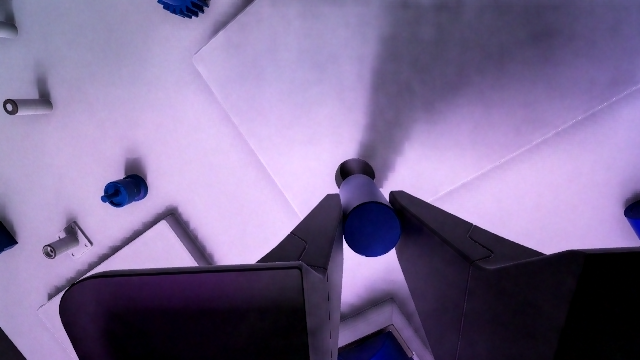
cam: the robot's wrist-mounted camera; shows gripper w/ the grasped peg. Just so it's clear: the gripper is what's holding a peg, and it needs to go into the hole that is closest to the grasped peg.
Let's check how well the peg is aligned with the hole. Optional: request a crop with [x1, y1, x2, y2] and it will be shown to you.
[280, 130, 440, 290]
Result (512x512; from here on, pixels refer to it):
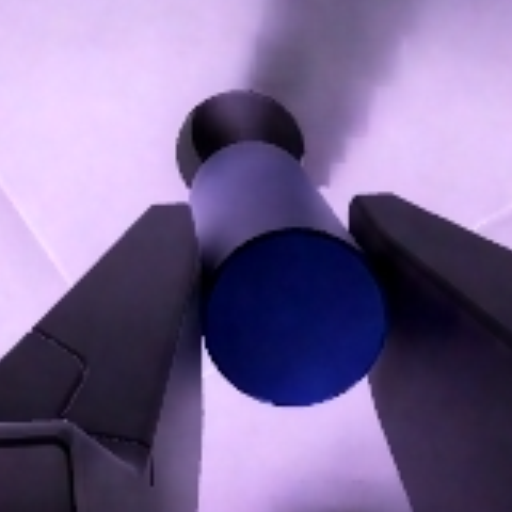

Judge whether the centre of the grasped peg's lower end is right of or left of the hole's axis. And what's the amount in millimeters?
right, 3.5 mm

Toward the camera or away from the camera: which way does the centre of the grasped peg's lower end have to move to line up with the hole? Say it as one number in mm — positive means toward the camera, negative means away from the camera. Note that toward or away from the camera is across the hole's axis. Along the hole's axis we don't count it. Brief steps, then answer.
Leading end at [250, 201], hole at [239, 153]
Gap along the axis ≈ 3.6 mm
Pushed straight in, it lands at [253, 194]
Its miss has a component of 33.2 px away from the camera
Scale that way ≈ 7.32 px/mm
Offset = 33.2 / 7.32 = 4.5 mm
So: +4.5

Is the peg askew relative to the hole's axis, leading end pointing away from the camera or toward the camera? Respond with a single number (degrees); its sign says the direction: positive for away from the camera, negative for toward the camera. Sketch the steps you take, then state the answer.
Leading end at [250, 201]
30 mm back along its center line: [273, 260]
If it were straight, that would be at [224, 282]
The difference has a component of 35.6 px toward the camera
At about 9.16 px/mm, that's 35.6 / 9.16 = 3.9 mm
Its rear end leans asin(3.9 / 30) = 7° that way, so its leading end points away from the camera
So: +7

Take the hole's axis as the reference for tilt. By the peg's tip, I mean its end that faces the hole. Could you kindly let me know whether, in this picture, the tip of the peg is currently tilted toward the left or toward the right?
The tip is tilted toward the left.

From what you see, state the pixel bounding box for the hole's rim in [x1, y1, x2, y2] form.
[176, 90, 304, 214]

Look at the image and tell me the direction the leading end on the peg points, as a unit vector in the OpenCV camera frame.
[0.03, -0.16, 0.99]

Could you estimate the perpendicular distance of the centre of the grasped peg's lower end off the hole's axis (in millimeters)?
5.7 mm

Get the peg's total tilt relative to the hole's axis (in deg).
11°
